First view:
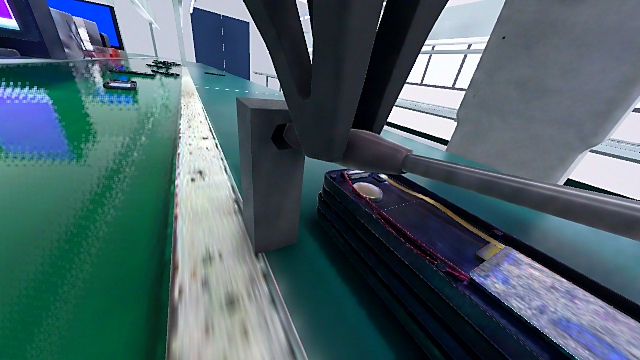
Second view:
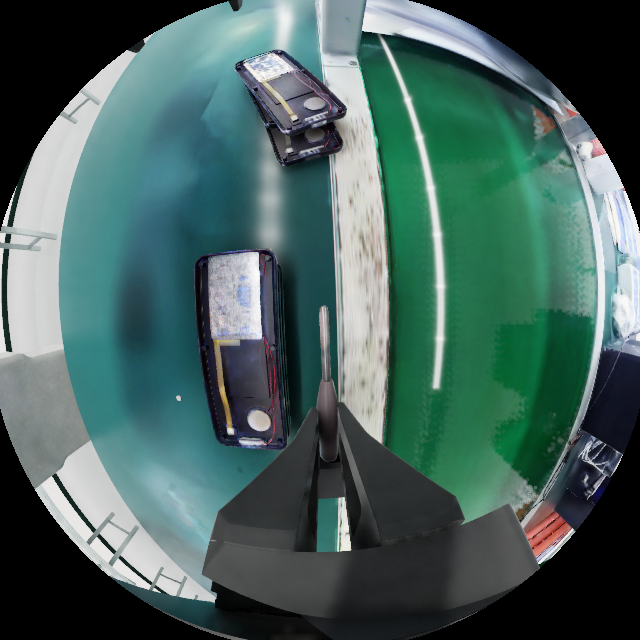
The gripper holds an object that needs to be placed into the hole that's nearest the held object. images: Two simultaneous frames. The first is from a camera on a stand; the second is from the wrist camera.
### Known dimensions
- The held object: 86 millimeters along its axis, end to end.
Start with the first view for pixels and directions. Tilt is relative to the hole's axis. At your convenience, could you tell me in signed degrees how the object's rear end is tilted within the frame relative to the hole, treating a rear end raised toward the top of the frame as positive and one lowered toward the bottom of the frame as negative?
+9.8°
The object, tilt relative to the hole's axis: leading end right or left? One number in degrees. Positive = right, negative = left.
-2.2
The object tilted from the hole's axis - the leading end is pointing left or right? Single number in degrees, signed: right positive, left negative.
-2.2
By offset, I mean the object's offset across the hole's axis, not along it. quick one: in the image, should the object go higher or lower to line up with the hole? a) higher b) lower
b
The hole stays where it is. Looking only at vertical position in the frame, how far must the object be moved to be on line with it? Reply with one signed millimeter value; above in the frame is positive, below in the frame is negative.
-1 mm
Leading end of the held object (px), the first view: [292, 133]
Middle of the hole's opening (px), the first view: [285, 136]
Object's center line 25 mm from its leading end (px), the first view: [326, 142]
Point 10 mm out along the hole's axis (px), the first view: [295, 144]
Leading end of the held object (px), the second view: [329, 457]
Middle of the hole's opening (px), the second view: [333, 456]
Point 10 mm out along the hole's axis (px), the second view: [333, 443]
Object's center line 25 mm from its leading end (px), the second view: [328, 426]
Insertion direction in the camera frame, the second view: [0.03, 0.99, 0.11]
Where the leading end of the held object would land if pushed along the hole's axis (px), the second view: [329, 458]
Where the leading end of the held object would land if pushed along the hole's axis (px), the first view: [291, 132]
